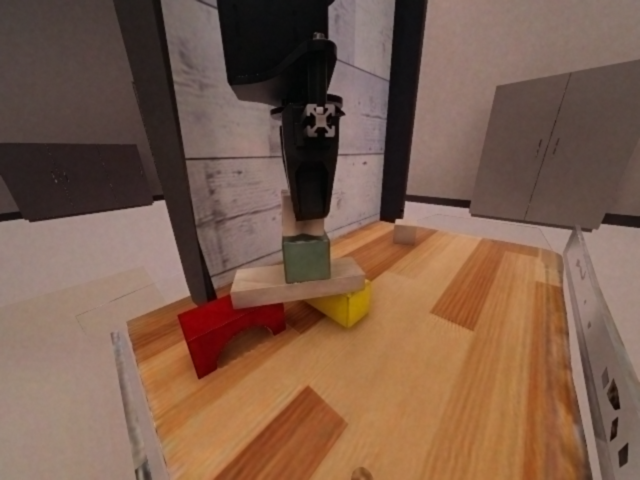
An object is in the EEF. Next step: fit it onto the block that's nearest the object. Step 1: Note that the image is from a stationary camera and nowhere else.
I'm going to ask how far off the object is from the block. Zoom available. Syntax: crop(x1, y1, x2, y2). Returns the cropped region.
crop(240, 180, 360, 300)
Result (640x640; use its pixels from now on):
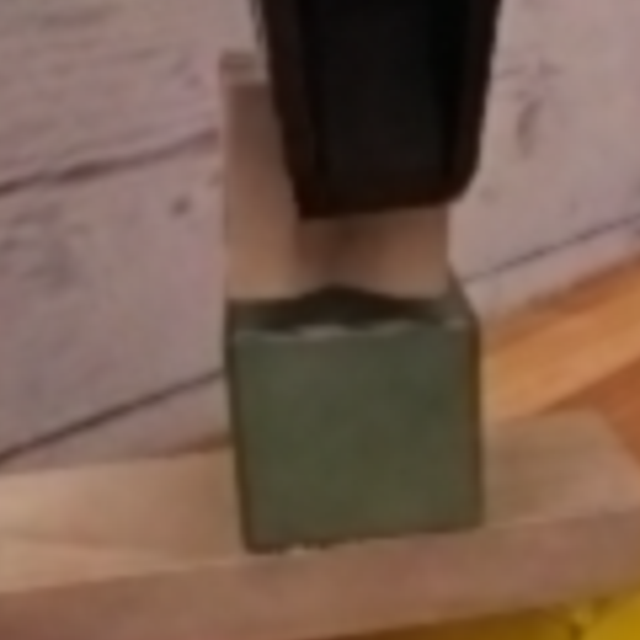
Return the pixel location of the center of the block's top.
[343, 285]
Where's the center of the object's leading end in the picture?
[328, 267]
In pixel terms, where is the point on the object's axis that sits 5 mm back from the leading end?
[328, 227]
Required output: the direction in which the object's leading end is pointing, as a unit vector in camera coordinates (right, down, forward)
[-0.03, 0.94, 0.34]
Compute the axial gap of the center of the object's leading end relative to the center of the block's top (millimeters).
3.2 mm
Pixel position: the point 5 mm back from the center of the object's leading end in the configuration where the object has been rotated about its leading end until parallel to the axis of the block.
[326, 228]
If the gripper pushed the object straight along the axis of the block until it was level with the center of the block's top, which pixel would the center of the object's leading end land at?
[330, 292]
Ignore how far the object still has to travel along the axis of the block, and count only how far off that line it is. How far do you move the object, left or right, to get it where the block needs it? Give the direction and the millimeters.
1.8 mm right
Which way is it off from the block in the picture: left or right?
Left
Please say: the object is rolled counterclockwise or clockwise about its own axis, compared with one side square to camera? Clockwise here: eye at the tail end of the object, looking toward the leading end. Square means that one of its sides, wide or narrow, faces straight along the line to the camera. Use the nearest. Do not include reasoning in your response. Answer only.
counterclockwise
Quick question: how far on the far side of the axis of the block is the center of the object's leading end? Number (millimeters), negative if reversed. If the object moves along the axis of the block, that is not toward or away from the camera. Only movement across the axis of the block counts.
-2.5
